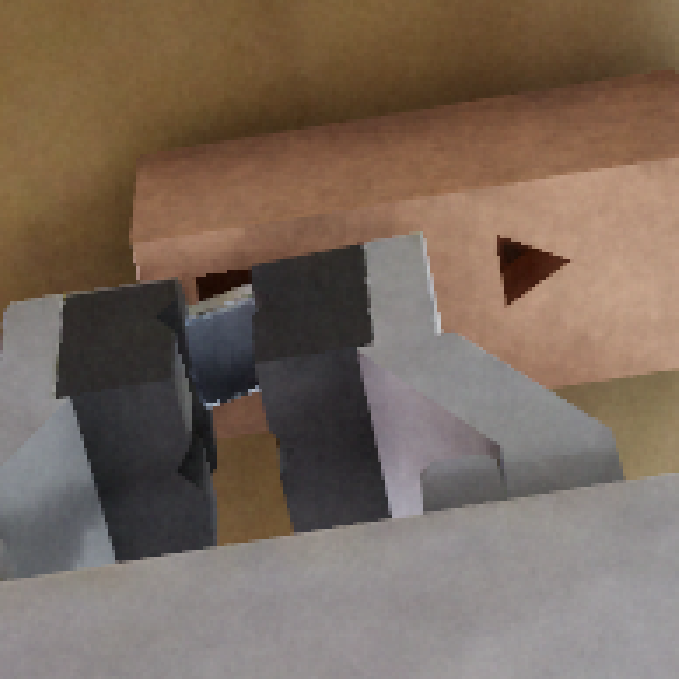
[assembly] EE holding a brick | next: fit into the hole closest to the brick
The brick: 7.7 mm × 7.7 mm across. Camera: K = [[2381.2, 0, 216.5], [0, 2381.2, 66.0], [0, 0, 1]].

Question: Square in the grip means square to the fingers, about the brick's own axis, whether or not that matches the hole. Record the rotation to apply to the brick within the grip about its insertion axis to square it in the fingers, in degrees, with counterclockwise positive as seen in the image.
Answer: -10.9°

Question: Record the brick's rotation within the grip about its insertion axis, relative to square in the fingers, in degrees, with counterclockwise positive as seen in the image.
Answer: +10.9°

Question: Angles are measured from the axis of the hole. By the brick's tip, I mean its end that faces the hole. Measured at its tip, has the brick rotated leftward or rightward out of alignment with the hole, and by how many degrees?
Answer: Rightward, 4.1°

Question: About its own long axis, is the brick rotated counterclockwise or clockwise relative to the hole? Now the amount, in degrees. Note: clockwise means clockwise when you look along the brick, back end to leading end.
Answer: Counterclockwise, 11.9 degrees

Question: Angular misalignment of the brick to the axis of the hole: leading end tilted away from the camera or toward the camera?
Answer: Away

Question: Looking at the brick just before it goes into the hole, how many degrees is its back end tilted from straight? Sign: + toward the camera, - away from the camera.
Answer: +20.1°

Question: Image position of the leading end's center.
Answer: (240, 333)

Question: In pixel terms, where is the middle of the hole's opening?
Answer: (241, 311)

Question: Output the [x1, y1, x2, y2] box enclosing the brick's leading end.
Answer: [183, 277, 297, 390]

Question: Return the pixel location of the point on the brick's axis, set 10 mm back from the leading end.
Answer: (231, 350)

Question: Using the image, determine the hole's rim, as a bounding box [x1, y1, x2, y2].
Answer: [186, 263, 295, 359]

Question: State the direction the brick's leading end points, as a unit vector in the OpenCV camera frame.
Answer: [0.08, -0.03, 1.00]

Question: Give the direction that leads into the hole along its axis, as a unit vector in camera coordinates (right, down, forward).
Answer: [0.01, -0.37, 0.93]

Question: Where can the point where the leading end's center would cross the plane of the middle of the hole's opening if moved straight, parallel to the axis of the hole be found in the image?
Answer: (240, 312)
